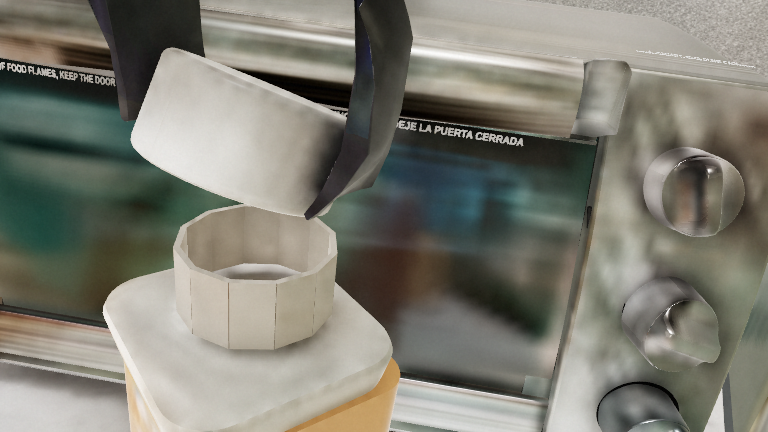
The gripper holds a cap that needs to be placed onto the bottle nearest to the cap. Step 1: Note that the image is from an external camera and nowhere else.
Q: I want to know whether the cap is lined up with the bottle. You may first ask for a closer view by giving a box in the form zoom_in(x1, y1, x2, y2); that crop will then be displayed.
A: zoom_in(0, 0, 430, 430)
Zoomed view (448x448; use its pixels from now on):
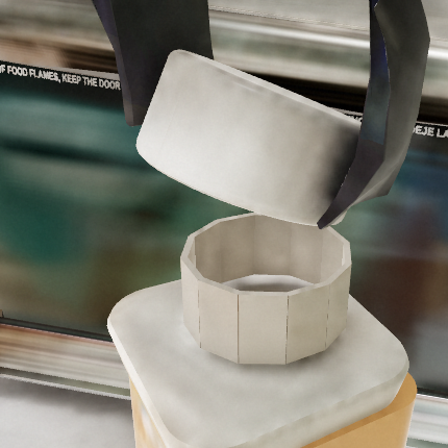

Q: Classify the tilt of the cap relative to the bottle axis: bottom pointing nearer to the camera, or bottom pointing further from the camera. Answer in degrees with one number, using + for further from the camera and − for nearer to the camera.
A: -13.2

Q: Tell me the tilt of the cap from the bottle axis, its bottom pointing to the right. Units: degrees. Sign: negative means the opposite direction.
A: -19.3

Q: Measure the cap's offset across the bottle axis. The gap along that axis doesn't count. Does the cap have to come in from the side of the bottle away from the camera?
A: No
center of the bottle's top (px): (268, 250)
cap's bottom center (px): (243, 185)
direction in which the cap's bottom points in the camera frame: [-0.38, 0.91, 0.16]
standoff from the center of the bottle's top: 17 mm
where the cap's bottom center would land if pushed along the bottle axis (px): (243, 259)
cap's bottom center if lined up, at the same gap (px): (270, 178)
